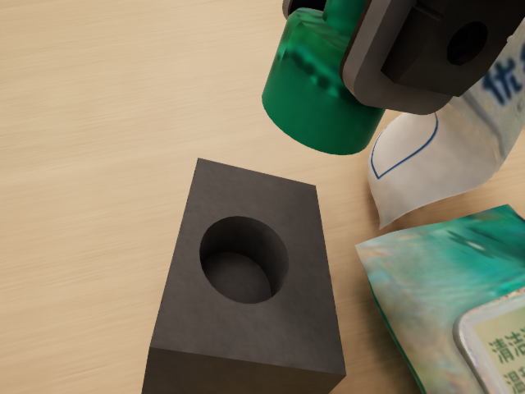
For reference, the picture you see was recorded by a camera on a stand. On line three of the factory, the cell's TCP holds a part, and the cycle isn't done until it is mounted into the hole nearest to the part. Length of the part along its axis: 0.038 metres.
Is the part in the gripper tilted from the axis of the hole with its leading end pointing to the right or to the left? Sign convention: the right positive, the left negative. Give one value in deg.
0.5
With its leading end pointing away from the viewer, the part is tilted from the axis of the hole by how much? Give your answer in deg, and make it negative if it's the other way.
0.0
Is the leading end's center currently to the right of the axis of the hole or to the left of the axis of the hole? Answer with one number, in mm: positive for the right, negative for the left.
3.8
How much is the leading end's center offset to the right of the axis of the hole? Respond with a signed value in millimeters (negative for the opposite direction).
3.8
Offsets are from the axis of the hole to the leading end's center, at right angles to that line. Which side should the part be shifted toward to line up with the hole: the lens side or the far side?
the lens side
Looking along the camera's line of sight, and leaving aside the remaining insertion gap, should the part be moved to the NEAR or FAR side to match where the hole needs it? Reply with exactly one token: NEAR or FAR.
NEAR
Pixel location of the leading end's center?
(316, 114)
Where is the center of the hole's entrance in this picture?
(245, 255)
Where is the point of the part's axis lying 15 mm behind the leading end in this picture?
(340, 57)
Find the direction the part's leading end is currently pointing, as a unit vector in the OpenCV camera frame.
[-0.27, 0.73, 0.62]
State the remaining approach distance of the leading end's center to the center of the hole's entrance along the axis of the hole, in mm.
56.9 mm
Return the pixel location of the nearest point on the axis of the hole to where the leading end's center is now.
(301, 112)
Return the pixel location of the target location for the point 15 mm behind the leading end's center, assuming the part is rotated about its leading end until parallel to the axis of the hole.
(340, 57)
